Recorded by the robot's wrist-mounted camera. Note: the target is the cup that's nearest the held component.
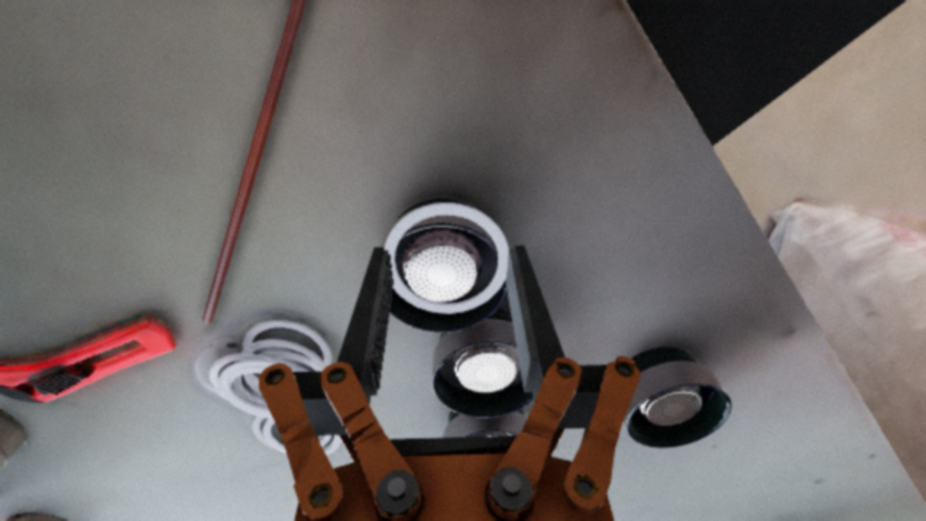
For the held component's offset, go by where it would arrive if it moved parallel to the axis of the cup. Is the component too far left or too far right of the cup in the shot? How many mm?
Right, 2 mm
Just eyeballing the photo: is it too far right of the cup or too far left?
It's too far right.
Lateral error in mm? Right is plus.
2 mm
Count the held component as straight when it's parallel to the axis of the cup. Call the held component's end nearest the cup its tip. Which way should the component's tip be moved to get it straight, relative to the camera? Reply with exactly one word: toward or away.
toward
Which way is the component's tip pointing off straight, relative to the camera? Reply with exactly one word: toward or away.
away
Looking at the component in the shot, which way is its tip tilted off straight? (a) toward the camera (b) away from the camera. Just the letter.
b
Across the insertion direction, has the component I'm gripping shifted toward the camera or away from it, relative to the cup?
It has shifted toward the camera.
